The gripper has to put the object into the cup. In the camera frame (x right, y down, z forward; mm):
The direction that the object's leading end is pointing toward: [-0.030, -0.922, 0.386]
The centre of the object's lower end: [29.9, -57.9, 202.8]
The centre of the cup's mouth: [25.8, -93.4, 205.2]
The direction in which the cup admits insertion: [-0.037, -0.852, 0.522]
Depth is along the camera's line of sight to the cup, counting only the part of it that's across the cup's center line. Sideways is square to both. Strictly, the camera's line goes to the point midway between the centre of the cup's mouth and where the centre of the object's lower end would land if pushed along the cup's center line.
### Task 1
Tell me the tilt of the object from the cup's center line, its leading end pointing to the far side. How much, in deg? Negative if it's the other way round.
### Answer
-8
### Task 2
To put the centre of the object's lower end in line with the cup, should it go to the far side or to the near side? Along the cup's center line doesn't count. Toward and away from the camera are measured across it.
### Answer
near side
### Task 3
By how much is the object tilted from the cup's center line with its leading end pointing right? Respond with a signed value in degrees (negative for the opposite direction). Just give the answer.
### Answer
+3
